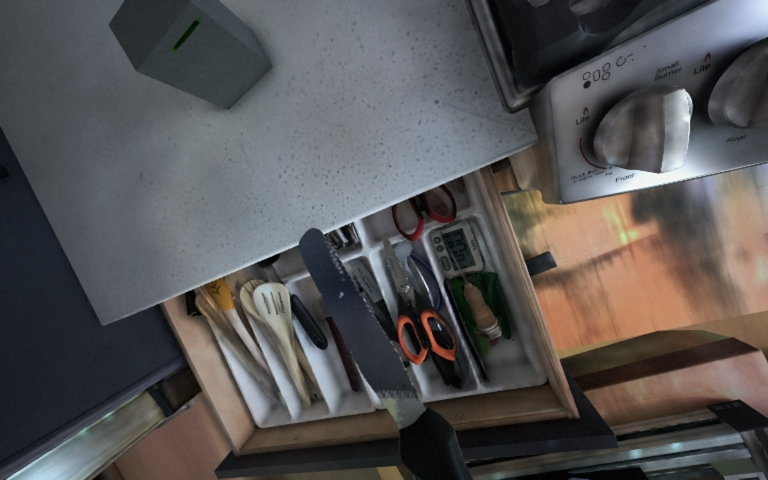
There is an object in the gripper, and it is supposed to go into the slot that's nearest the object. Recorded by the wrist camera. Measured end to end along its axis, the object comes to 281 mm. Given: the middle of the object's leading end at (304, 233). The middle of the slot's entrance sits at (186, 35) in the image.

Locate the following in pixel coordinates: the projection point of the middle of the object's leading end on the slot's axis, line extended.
(302, 234)
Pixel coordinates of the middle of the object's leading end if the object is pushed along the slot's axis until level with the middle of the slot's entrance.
(191, 40)
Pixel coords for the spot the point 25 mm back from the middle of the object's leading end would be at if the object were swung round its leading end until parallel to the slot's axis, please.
(320, 260)
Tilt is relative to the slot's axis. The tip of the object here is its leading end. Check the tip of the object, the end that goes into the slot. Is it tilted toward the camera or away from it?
Away from it
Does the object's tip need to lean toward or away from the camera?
It needs to lean toward the camera.
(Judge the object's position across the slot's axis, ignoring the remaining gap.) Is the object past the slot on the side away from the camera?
Yes
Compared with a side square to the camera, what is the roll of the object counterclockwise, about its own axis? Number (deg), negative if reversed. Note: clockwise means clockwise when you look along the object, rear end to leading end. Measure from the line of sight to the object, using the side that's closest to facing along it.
34
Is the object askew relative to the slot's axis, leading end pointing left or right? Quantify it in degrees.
0 degrees
